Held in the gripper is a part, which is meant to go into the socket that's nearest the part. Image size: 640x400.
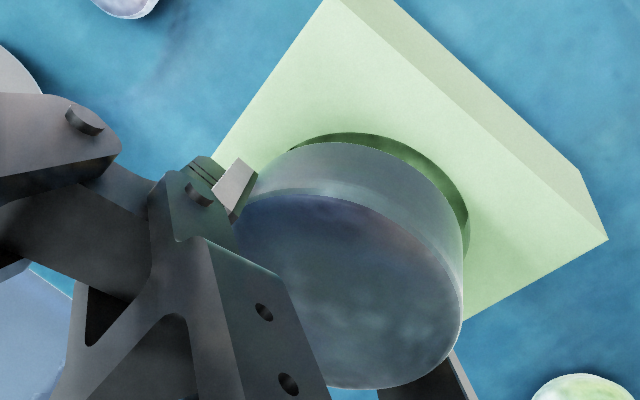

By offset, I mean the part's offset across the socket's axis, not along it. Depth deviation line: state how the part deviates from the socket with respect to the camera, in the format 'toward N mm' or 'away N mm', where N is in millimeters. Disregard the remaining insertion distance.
toward 8.1 mm
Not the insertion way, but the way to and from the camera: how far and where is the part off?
8.1 mm too close to the camera
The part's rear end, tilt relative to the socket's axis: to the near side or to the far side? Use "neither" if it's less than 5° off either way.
neither
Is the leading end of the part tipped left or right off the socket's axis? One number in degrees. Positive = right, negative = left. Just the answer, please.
+1
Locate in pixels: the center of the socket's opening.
(358, 230)
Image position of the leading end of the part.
(345, 243)
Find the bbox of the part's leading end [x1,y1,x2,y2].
[241, 142, 462, 322]
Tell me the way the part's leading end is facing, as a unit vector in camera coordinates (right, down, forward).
[0.26, -0.54, 0.80]
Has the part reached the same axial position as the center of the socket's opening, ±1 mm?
No
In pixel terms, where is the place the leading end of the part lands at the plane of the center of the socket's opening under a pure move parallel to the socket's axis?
(356, 208)
